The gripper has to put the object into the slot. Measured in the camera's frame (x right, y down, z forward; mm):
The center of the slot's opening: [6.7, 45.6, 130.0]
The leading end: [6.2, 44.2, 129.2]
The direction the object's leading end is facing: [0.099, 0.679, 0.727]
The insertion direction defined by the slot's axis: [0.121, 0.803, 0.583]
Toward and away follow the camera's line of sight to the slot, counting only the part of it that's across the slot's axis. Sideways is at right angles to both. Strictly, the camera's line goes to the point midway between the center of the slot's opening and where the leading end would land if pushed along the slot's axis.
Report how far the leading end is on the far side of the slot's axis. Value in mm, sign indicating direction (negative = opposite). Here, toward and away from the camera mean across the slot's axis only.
0
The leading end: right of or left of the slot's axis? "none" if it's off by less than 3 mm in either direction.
none
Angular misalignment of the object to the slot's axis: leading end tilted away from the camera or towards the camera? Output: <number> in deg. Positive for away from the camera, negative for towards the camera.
11
